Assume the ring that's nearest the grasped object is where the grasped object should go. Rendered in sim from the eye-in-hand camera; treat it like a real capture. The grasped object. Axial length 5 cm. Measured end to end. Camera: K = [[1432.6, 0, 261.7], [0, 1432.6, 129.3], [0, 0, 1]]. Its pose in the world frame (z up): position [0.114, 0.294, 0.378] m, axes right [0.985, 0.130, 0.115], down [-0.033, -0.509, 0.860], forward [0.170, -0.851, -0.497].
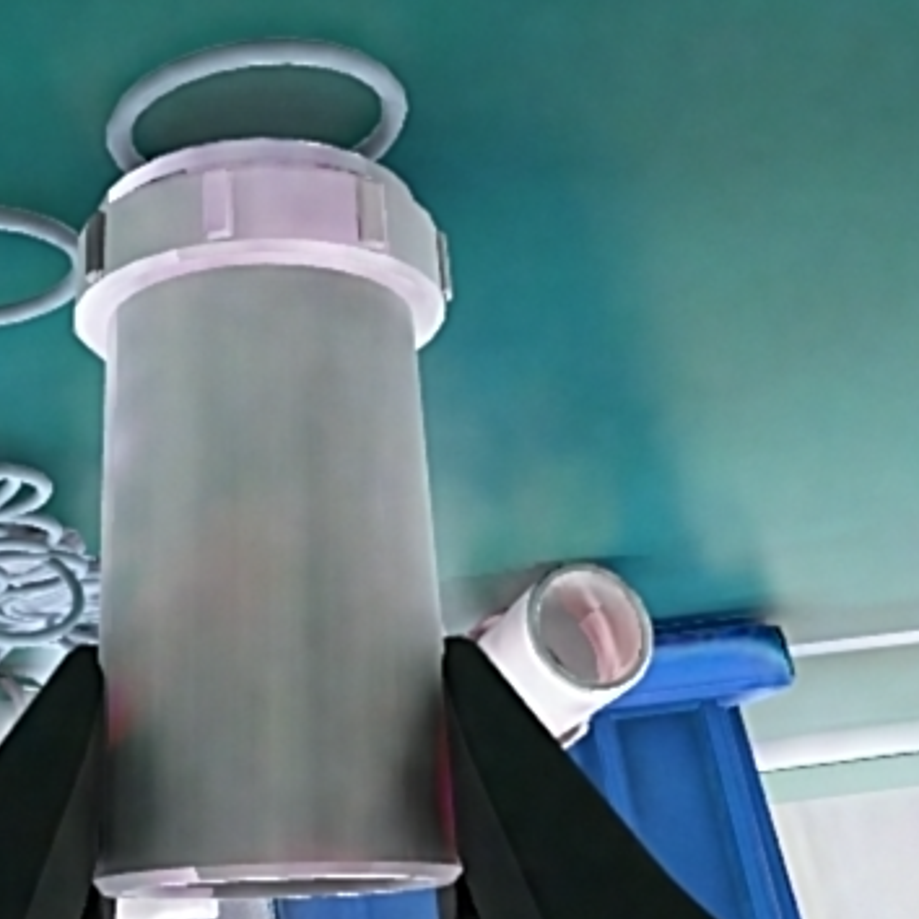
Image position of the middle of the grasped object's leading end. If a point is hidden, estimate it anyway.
(256, 214)
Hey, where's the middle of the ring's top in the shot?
(258, 136)
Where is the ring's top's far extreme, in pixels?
(266, 204)
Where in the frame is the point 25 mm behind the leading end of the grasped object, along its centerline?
(266, 508)
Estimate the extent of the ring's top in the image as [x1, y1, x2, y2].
[107, 52, 408, 206]
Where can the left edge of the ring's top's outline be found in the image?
(107, 155)
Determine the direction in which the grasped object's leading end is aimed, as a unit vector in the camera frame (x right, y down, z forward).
[-0.03, -0.86, 0.51]
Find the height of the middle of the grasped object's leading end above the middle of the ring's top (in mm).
2.8
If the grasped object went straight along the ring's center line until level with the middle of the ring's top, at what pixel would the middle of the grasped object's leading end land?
(253, 185)
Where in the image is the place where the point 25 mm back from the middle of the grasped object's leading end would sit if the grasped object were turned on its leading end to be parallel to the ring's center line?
(294, 507)
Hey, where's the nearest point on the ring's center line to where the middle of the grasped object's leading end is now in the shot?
(262, 166)
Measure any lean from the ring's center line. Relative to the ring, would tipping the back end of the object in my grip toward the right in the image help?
Yes
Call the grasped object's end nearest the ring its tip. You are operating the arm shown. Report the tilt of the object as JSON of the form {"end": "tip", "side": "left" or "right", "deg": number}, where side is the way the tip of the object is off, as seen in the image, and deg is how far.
{"end": "tip", "side": "right", "deg": 5}
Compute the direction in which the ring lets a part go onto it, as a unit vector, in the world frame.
[0.00, 0.00, -1.00]
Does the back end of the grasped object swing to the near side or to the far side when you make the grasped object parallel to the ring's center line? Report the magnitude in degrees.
1° to the far side
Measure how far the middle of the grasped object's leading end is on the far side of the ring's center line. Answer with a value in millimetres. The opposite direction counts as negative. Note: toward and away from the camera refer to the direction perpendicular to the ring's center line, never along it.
8.3
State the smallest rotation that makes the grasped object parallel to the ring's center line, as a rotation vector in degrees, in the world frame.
[0, 5, 0]
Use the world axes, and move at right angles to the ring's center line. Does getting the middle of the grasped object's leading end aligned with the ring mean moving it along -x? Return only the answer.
Yes
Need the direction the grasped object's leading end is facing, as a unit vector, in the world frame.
[0.09, 0.00, -1.00]
